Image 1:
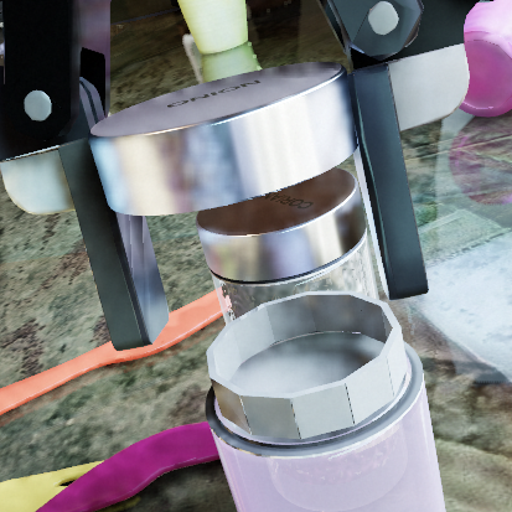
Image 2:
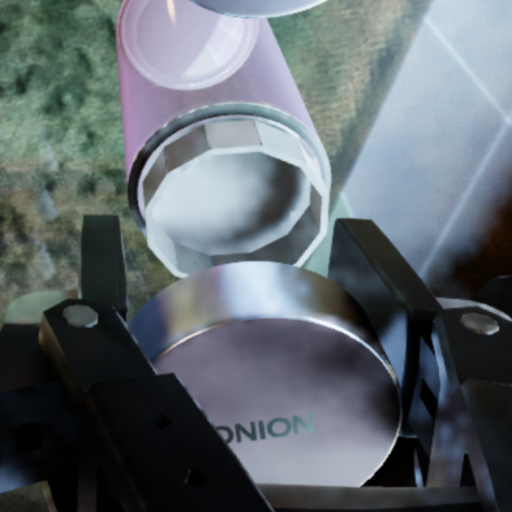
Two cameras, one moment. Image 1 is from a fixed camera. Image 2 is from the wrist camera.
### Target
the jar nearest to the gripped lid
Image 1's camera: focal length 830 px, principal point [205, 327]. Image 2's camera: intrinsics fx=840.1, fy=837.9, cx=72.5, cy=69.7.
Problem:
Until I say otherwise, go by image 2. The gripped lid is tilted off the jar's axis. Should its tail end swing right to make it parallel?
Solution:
no
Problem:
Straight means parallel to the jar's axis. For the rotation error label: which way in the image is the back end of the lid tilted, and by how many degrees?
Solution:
Right, 2°
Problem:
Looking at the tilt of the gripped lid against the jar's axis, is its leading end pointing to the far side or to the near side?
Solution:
far side
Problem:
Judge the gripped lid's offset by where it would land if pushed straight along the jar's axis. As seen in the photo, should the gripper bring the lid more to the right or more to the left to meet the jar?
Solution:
It should bring it more to the right.
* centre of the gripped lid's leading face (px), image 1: [231, 170]
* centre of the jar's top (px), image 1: [299, 339]
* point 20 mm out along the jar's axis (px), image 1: [276, 246]
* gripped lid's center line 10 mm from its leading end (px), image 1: [217, 111]
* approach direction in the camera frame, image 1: [0.26, 0.84, 0.47]
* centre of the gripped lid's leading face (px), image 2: [244, 367]
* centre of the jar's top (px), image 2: [236, 221]
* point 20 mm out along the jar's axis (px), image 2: [254, 292]
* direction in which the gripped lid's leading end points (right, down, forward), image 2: [0.00, -0.41, 0.91]
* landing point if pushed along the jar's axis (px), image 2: [214, 225]
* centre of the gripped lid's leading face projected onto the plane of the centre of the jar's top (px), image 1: [278, 347]
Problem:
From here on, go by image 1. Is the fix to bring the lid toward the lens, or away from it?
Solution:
Away from the lens, 1 mm.
